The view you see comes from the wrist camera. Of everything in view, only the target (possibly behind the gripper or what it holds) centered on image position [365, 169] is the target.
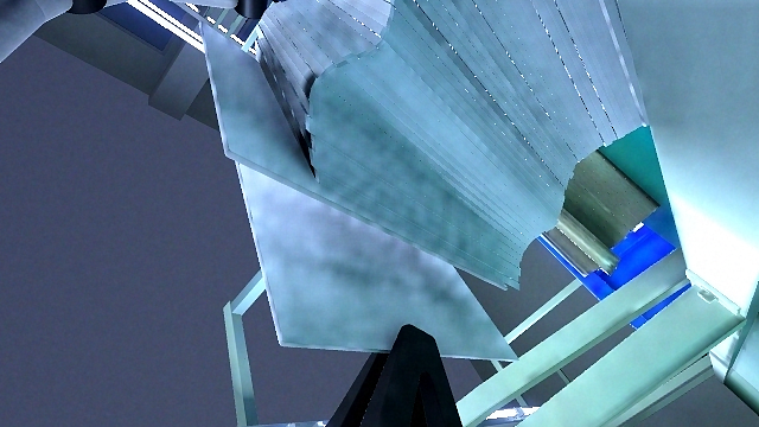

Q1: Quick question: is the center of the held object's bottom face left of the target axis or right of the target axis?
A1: Right

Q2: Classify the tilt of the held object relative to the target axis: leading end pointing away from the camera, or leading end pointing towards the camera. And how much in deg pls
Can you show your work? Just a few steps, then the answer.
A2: Leading end at [388, 252]
10 mm back along its center line: [375, 266]
If it were straight, that would be at [375, 266]
The difference has a component of 0.2 px away from the camera
At about 0.79 px/mm, that's 0.2 / 0.79 = 0.3 mm
Its tail end leans asin(0.3 / 10) = 2° that way, so its leading end points towards the camera
Final answer: 2° towards

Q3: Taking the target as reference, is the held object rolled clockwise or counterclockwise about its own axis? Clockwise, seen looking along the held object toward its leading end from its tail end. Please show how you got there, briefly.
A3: Across its leading end, its midline runs from [350, 185] to [446, 354]
Matched to the target, that would run from [351, 186] to [444, 354]
So it's rolled about 2° clockwise
Final answer: Clockwise

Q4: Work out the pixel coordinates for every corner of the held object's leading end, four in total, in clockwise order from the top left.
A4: [228, 121], [422, 223], [520, 360], [283, 342]

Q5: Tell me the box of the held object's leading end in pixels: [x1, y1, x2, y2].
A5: [228, 121, 520, 360]

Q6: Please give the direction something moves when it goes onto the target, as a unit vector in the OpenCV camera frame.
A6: [0.66, -0.70, -0.27]

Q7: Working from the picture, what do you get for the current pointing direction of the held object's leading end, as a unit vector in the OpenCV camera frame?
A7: [0.66, -0.70, -0.29]

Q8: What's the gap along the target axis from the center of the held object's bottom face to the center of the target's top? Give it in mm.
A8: 22.8 mm

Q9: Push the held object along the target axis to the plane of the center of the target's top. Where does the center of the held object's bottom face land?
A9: [420, 220]
